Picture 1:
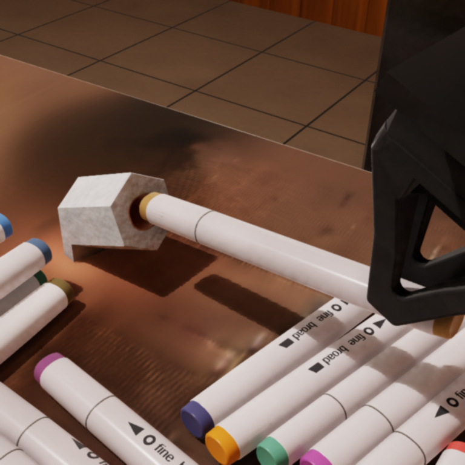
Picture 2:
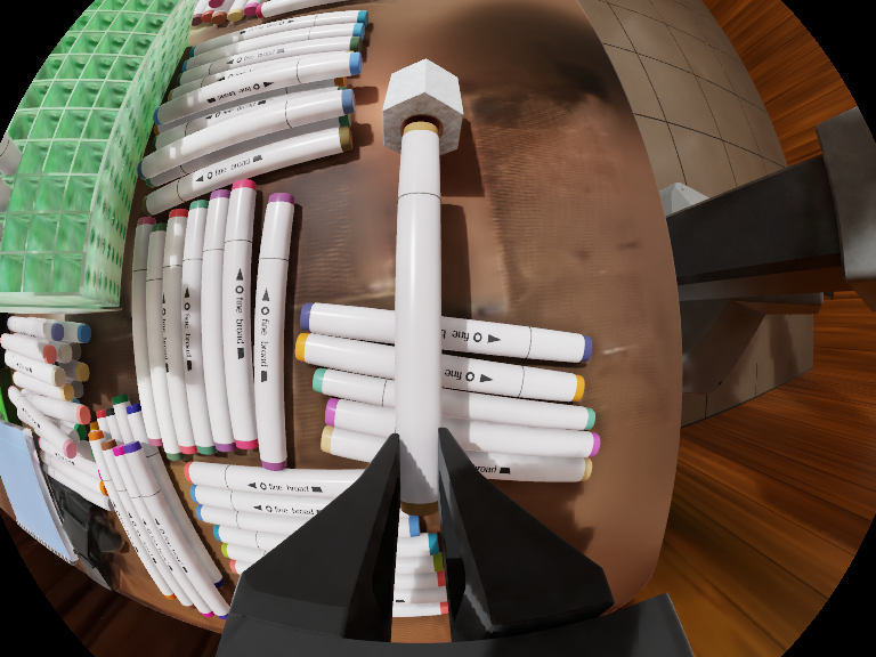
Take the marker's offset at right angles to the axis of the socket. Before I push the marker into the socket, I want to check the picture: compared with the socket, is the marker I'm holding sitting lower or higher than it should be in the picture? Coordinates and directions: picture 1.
higher
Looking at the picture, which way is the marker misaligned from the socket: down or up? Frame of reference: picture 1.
Up
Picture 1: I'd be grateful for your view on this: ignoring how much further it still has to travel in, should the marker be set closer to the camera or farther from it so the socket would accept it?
farther
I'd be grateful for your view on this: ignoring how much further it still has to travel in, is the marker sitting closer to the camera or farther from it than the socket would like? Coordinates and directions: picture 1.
closer
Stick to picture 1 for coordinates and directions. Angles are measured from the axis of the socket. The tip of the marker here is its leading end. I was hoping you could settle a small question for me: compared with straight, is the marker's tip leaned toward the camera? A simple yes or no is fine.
Yes
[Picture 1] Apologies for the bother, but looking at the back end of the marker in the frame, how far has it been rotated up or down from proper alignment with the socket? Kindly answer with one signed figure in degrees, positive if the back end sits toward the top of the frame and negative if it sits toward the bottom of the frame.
-17°
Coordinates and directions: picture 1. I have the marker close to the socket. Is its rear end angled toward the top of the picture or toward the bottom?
Bottom
